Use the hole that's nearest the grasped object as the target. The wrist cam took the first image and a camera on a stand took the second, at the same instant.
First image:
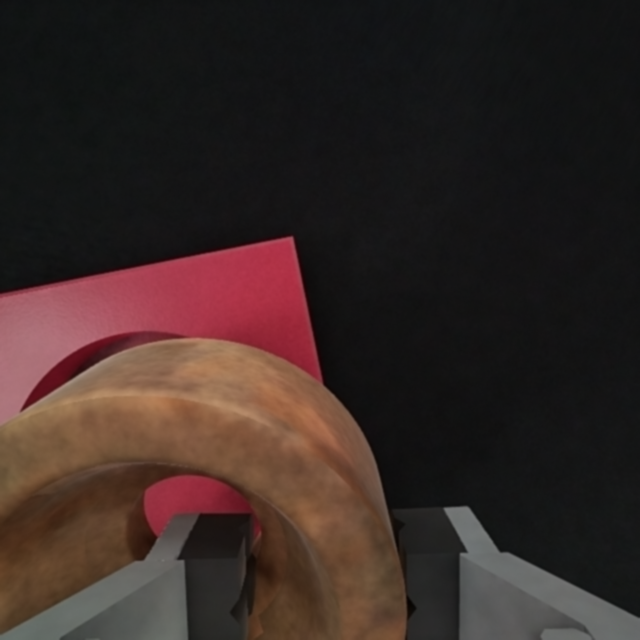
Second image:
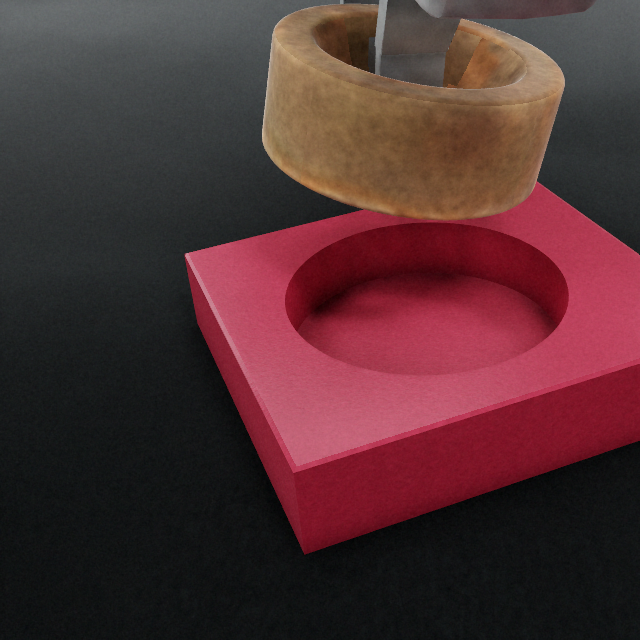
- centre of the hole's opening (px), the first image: (147, 468)
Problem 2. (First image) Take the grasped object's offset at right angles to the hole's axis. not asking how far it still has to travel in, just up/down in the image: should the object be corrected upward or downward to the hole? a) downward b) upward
a
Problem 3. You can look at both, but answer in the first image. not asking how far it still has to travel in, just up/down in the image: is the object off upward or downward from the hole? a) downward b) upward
b
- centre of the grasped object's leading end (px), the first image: (205, 506)
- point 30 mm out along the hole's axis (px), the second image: (422, 193)
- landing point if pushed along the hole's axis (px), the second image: (401, 250)
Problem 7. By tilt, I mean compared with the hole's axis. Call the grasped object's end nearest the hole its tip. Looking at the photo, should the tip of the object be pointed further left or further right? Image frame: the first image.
It should be pointed further left.
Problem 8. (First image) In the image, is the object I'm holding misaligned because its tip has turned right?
Yes
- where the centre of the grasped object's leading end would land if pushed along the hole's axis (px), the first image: (228, 463)
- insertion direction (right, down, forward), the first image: [-0.04, 0.00, 1.00]
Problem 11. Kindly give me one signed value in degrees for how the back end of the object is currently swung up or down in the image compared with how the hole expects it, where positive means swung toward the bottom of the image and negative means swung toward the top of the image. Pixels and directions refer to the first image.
+12°
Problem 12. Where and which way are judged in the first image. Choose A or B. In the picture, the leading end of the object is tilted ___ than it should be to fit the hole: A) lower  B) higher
B
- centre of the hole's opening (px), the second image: (424, 289)
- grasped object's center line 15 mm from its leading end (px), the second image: (408, 105)
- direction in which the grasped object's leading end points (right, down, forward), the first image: [0.00, -0.21, 0.98]
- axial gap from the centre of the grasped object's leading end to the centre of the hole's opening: 31 mm
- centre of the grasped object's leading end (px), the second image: (398, 155)
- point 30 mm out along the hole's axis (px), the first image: (101, 512)
